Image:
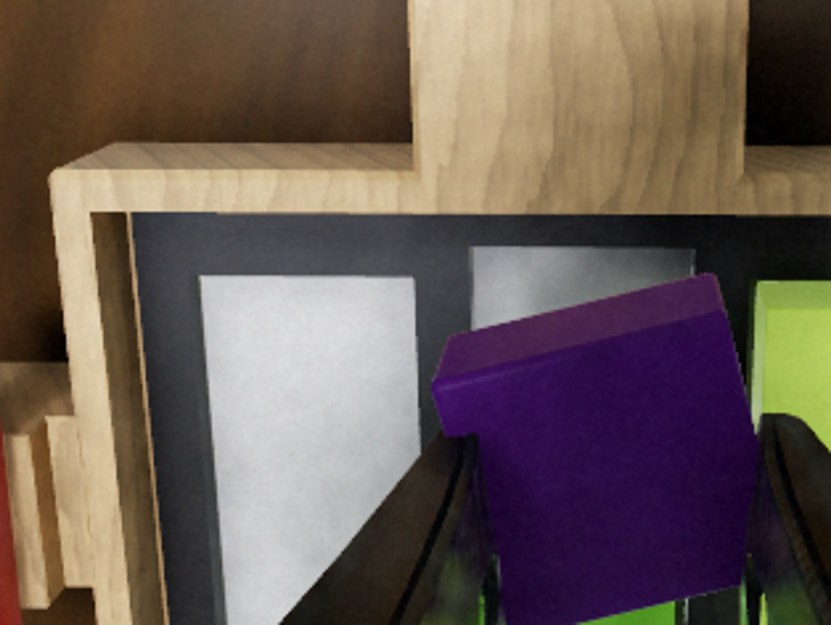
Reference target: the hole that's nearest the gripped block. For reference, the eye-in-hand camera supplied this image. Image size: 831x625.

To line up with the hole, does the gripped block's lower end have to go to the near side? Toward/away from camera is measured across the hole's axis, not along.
No
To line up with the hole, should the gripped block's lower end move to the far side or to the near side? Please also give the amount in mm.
8 mm to the far side
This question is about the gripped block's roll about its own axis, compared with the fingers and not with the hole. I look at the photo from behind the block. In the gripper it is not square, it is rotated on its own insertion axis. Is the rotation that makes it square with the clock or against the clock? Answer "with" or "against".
with
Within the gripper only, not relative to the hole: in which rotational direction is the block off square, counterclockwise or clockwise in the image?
Counterclockwise
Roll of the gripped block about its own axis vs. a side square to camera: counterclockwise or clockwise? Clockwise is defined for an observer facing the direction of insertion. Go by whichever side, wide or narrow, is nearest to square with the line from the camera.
Counterclockwise
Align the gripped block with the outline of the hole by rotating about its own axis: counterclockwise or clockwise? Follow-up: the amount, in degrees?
14.5 degrees clockwise
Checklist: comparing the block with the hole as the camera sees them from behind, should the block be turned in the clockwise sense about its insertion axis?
Yes
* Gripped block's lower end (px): [613, 424]
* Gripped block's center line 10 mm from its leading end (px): [614, 477]
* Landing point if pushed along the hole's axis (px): [616, 300]
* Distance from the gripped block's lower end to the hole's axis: 9 mm
